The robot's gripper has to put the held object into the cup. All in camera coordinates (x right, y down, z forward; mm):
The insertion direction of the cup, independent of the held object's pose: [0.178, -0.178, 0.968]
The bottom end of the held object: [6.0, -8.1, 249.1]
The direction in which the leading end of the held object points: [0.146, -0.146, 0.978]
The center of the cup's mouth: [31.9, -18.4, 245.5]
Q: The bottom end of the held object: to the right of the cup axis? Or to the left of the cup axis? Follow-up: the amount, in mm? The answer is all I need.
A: Left, 25.8 mm
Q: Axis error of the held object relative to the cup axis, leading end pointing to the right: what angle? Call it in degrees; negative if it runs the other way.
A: -1.9
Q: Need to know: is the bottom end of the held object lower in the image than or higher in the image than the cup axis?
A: Lower
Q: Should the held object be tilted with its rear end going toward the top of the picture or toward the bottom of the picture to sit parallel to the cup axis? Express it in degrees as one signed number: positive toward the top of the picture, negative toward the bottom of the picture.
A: -1.9
